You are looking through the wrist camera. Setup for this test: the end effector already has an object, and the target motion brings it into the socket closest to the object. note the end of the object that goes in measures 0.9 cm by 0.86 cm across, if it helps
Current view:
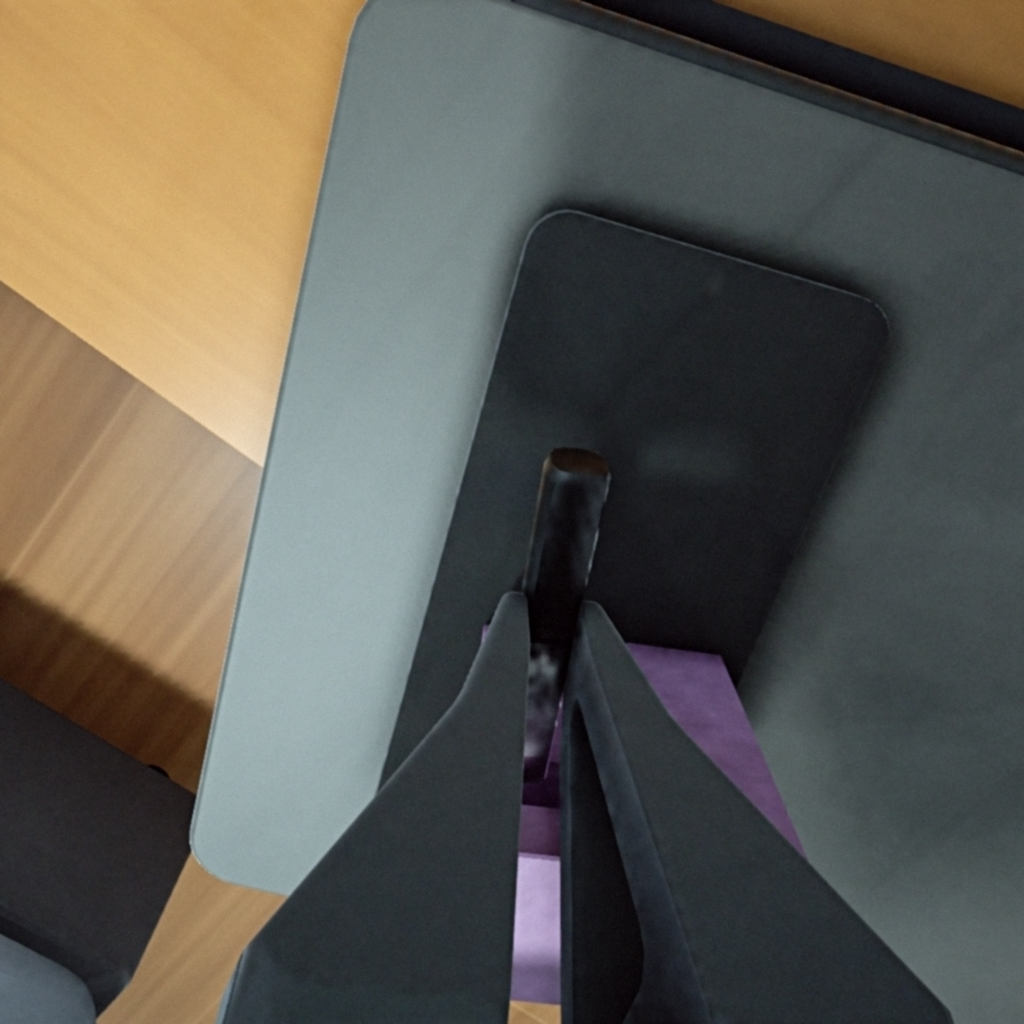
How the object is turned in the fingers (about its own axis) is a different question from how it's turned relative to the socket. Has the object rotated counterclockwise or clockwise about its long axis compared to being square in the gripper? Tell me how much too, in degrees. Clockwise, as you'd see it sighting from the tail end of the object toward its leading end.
counterclockwise, 6°

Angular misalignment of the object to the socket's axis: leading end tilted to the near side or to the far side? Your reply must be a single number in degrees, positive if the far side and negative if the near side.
9

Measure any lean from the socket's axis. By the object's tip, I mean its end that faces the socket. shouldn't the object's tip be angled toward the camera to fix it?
yes

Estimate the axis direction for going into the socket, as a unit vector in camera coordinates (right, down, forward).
[-0.14, 0.92, 0.38]

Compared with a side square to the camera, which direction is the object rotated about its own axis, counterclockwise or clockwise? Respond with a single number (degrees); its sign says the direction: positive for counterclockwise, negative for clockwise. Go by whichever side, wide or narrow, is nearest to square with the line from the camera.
14

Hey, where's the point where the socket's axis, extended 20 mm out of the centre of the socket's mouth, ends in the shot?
(556, 685)

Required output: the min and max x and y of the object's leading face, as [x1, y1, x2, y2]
[494, 746, 544, 787]

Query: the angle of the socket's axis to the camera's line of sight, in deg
51°

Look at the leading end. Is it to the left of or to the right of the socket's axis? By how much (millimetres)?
left, 4 mm

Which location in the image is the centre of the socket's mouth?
(537, 782)

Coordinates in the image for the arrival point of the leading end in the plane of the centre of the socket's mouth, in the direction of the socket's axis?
(518, 772)

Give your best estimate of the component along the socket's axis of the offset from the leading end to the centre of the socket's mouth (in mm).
1 mm

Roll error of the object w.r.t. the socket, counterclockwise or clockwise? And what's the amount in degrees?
counterclockwise, 6°

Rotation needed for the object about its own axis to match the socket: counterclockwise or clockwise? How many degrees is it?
clockwise, 6°

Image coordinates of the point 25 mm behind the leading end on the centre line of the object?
(540, 657)

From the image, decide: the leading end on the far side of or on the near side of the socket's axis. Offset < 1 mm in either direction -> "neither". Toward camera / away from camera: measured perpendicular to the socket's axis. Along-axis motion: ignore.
far side
